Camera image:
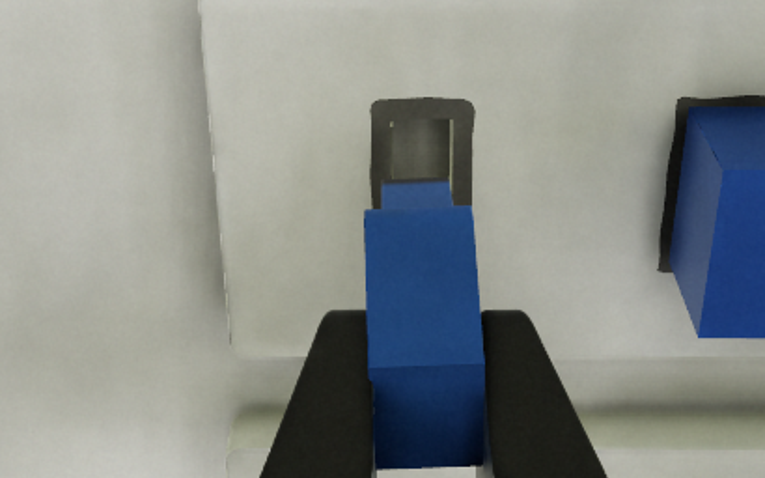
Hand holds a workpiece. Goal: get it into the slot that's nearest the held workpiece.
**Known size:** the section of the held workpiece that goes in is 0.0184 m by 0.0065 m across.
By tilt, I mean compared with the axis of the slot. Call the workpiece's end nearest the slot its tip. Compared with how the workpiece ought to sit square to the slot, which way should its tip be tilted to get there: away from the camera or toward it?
Toward it
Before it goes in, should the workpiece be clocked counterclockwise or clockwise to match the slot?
clockwise
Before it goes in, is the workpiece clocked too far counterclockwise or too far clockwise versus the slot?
counterclockwise
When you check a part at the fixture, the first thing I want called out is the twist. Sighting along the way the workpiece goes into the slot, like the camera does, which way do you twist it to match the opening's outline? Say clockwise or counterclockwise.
clockwise
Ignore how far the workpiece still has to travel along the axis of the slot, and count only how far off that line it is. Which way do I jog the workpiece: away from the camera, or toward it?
away
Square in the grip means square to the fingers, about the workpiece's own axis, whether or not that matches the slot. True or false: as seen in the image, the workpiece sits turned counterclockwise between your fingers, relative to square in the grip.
True
